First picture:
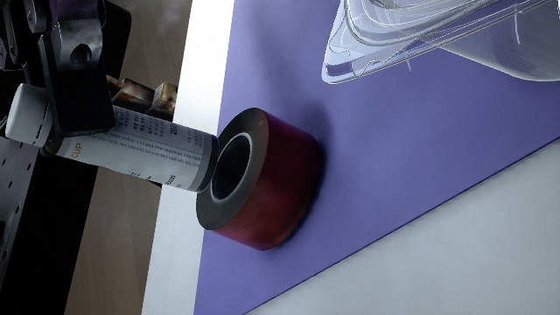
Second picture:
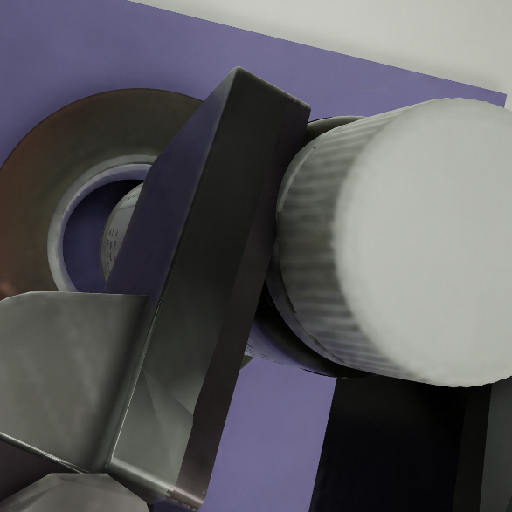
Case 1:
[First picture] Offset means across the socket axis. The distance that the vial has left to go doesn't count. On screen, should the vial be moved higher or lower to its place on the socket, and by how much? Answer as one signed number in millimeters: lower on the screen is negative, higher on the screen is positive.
+2.4 mm
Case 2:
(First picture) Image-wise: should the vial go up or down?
Up
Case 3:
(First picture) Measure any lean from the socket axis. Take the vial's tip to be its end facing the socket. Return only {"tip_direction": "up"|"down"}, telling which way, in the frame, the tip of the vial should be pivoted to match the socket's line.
{"tip_direction": "down"}
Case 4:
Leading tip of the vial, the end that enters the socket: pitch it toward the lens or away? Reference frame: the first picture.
Away
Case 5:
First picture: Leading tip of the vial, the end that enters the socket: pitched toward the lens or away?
Toward the lens
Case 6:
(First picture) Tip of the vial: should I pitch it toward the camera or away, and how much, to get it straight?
Away, 7°
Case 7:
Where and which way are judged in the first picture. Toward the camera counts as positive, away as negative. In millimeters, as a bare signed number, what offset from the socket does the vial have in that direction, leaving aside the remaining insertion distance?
-4.0
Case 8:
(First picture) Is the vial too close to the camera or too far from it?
Too far
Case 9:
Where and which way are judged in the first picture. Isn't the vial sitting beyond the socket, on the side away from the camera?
Yes
